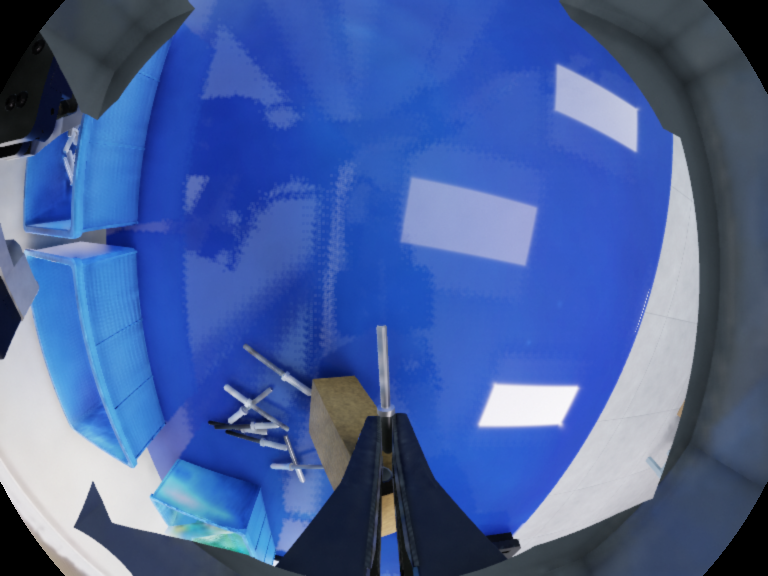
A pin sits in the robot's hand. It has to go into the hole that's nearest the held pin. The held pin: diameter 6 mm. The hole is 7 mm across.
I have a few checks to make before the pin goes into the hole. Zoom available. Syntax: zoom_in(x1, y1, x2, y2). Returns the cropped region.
zoom_in(320, 350, 470, 500)
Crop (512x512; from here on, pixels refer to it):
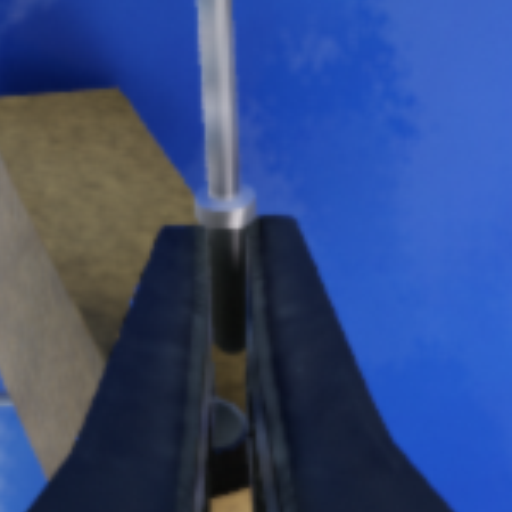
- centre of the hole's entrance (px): [211, 423]
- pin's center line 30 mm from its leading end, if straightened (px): [295, 124]
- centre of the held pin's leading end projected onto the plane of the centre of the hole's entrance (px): [216, 405]
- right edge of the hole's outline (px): [242, 431]
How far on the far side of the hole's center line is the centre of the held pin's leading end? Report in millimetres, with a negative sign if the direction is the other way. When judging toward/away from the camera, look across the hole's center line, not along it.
3
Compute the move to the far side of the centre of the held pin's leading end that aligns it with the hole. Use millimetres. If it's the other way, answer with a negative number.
-3
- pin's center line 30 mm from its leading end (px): [220, 99]
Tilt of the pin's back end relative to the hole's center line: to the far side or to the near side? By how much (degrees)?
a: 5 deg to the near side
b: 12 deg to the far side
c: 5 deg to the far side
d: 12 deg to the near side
c
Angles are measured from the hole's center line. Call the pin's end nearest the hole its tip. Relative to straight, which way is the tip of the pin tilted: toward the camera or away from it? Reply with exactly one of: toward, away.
toward
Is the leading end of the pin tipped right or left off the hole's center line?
right
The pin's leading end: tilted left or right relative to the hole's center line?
right
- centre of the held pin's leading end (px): [233, 347]
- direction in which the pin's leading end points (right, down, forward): [0.05, 0.99, 0.12]
